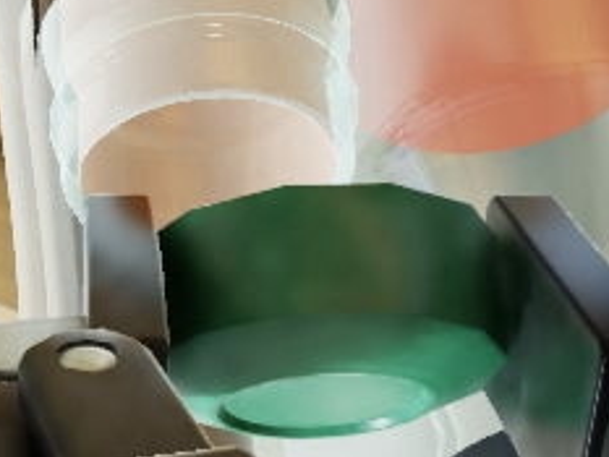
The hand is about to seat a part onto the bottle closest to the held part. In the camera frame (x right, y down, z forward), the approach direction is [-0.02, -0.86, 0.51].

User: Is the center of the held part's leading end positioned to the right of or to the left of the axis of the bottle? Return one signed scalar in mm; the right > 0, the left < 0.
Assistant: +10.8

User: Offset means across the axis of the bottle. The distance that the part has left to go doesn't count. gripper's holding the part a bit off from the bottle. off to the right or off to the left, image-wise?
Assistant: to the right

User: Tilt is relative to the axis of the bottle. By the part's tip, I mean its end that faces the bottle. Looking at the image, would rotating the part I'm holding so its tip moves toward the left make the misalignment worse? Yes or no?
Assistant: No

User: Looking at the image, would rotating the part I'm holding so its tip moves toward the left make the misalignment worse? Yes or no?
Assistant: No

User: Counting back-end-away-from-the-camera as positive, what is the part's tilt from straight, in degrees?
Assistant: 10 degrees

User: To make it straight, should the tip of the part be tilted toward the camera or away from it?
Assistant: The tip should be tilted 10° away from the camera.

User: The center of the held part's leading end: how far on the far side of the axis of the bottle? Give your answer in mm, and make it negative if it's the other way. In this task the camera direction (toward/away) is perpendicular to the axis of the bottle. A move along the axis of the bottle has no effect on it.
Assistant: -0.1

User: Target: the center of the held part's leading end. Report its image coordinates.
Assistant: [310, 260]

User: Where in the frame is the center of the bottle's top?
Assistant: [207, 182]

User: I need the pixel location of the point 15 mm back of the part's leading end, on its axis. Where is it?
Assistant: [320, 386]

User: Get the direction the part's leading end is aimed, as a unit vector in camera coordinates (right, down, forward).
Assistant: [-0.02, -0.93, 0.36]

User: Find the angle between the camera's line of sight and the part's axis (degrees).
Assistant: 67°

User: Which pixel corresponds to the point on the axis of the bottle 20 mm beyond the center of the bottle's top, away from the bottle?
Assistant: [219, 327]

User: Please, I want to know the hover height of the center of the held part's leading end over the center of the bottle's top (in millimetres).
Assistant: 12.5 mm

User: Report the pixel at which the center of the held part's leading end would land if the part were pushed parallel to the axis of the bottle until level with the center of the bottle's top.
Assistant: [299, 171]

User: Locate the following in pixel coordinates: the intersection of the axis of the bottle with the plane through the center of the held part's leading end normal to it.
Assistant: [215, 270]

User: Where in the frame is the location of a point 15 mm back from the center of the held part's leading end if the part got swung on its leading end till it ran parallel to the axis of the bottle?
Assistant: [324, 377]
